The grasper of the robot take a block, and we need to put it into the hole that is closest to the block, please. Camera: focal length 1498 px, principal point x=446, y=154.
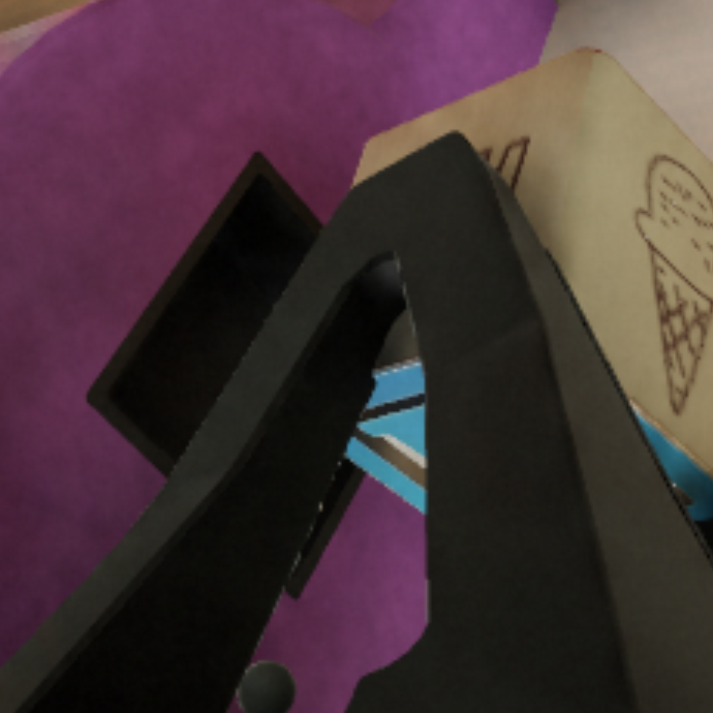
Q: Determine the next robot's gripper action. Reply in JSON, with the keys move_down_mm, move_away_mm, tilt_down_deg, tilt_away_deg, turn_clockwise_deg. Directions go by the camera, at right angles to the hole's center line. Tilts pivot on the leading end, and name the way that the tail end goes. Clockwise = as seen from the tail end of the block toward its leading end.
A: {"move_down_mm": 1.3, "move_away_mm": 1.5, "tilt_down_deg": 10, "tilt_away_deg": -3, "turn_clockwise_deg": 8}

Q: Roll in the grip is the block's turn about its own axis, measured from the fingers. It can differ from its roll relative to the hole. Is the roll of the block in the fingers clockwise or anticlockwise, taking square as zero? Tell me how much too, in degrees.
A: 0 degrees

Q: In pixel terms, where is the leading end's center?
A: x=421, y=350

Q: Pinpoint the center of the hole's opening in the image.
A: x=276, y=372

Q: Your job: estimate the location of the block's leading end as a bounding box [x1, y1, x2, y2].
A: [271, 143, 539, 563]

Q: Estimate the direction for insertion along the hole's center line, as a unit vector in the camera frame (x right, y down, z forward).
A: [-0.73, 0.13, 0.67]

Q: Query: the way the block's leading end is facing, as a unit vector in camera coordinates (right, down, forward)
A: [-0.74, 0.30, 0.60]

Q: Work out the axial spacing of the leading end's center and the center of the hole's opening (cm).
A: 2.32 cm

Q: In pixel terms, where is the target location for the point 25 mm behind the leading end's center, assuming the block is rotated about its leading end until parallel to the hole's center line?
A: x=630, y=336

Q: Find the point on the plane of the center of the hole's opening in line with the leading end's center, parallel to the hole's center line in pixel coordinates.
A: x=265, y=360

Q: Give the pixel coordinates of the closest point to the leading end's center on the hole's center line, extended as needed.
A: x=432, y=363
